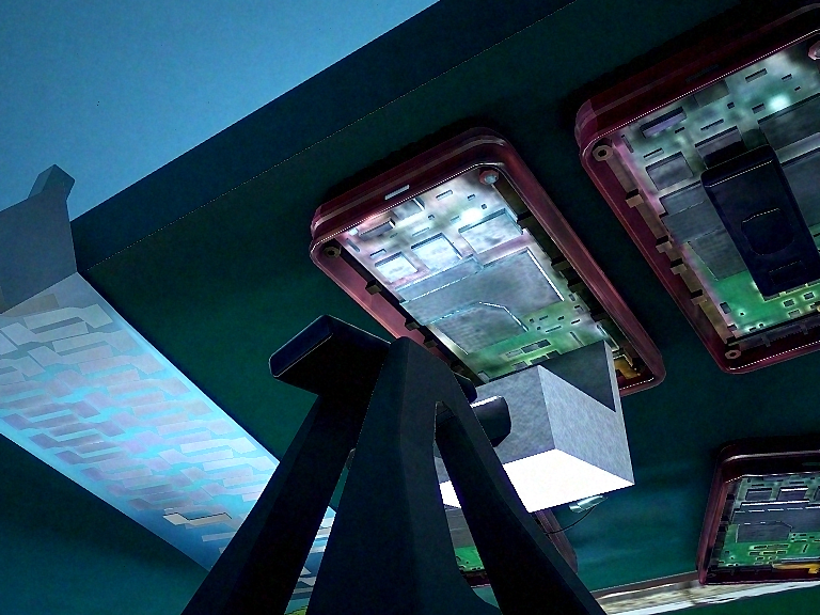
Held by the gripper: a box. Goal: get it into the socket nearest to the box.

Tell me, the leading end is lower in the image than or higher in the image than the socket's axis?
higher
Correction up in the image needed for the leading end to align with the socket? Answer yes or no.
no
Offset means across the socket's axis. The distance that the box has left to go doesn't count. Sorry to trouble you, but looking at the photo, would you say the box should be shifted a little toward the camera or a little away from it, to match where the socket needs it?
away
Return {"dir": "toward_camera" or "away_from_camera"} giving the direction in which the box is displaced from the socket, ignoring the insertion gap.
{"dir": "toward_camera"}
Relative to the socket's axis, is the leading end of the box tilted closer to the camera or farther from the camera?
closer
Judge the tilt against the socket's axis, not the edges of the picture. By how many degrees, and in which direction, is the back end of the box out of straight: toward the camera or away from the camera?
6°, away from the camera
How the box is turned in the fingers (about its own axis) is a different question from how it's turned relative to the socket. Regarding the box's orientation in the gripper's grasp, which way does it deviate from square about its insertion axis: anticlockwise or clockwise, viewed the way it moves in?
Anticlockwise
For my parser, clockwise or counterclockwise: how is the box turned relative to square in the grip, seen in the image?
counterclockwise
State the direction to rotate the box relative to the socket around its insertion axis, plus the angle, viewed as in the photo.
clockwise, 12°
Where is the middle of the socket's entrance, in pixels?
(469, 430)
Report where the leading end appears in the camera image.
(450, 407)
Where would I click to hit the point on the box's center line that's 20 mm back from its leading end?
(390, 383)
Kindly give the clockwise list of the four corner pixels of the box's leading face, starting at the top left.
(420, 415), (474, 378), (482, 399), (426, 436)
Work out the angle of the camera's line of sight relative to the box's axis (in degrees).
40
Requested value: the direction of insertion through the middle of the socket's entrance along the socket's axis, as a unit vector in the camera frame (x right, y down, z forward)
[0.55, 0.32, 0.77]
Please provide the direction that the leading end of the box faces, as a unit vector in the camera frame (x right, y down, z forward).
[0.63, 0.33, 0.70]
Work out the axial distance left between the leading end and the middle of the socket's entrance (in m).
0.0119
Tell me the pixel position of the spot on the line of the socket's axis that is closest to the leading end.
(442, 418)
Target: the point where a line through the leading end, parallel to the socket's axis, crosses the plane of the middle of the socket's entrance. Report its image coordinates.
(477, 419)
